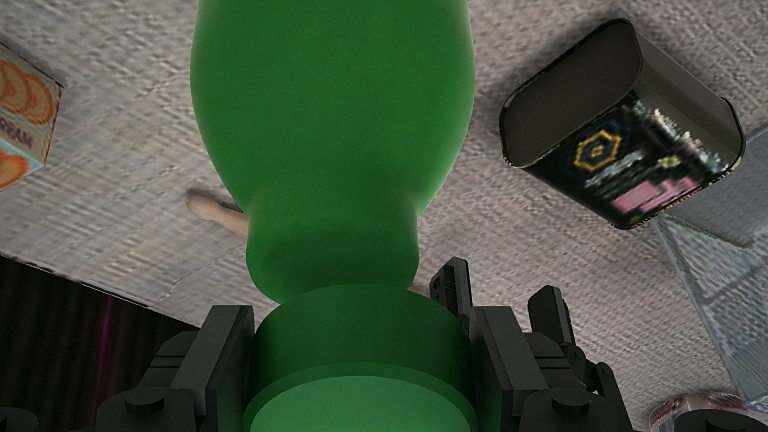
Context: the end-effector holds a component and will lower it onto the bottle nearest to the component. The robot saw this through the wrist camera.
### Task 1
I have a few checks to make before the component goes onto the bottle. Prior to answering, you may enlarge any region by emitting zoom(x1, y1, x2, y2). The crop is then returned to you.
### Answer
zoom(220, 22, 630, 432)
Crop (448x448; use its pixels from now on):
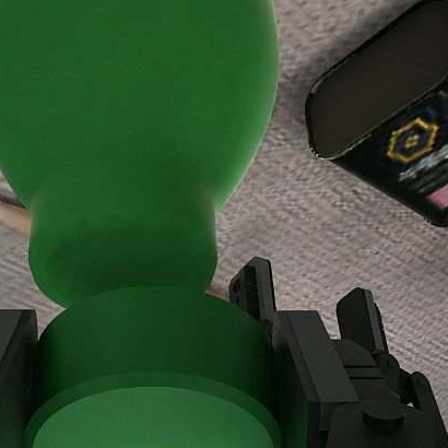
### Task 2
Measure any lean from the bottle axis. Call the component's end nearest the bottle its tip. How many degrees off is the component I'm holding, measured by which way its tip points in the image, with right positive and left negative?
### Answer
2°
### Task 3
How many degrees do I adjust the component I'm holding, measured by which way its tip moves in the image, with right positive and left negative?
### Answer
-2°
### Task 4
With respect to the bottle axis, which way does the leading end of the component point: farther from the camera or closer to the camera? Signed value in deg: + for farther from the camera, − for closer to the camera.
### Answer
9
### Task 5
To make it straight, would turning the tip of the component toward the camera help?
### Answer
Yes
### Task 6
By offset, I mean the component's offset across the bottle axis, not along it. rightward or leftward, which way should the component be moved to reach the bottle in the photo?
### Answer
leftward
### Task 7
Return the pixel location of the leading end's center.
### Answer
x=155, y=365
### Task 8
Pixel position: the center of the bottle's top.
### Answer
x=123, y=273
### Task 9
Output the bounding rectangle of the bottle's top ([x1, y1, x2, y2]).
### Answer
[29, 217, 215, 320]
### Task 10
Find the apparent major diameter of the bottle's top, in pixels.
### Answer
186 px
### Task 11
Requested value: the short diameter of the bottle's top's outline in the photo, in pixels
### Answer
103 px
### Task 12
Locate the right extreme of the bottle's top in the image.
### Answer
x=216, y=272
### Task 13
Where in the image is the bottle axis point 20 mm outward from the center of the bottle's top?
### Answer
x=122, y=373
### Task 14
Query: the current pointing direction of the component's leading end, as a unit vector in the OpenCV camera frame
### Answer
[0.00, -0.70, 0.72]
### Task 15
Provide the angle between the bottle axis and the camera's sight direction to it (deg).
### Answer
56 deg
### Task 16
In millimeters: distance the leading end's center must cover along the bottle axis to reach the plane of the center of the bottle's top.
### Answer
18 mm
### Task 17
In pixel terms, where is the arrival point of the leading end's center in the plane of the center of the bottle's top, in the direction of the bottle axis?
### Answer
x=153, y=273
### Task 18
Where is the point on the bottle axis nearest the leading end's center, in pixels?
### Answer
x=122, y=365
